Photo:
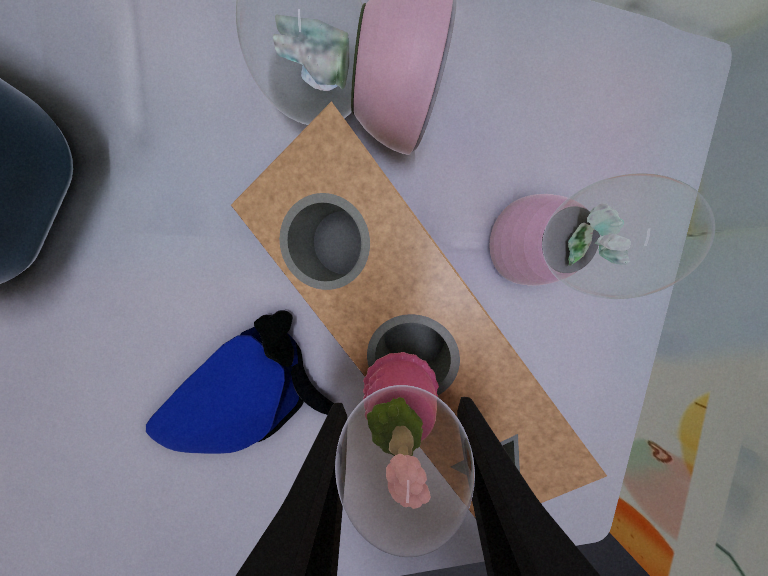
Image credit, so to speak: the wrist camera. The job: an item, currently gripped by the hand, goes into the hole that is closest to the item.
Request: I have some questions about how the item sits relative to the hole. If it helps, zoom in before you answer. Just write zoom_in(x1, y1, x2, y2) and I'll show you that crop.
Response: zoom_in(250, 196, 630, 576)
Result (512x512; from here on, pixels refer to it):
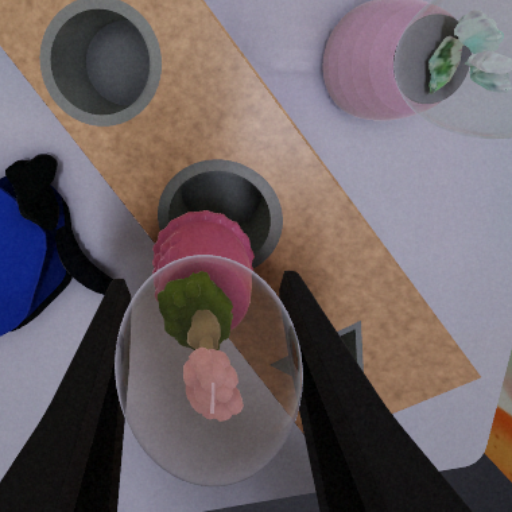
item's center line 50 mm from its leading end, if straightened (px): [184, 377]
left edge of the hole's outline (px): [168, 211]
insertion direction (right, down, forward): [0.15, -0.17, 0.97]
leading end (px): [202, 254]
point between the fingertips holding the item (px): [202, 284]
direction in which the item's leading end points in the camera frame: [0.04, -0.17, 0.99]
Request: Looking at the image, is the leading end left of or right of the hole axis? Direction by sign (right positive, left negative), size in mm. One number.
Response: -4.3
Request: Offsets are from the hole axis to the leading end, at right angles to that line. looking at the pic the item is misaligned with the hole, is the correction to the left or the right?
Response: to the right
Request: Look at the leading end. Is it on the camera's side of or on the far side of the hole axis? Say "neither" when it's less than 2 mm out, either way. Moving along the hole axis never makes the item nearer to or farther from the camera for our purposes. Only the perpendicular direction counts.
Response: far side
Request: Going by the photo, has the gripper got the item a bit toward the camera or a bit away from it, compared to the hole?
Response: A bit away from the camera, 13.4 mm.
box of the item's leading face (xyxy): [153, 208, 251, 298]
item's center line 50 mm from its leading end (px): [207, 378]
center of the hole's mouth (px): [218, 219]
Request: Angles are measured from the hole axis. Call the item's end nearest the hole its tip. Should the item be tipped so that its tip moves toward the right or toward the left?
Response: Its tip should move toward the right.
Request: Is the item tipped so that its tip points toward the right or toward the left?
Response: Its tip points toward the left.
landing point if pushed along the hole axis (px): [203, 249]
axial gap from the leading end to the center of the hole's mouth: 4.1 mm
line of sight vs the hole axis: 26.4°
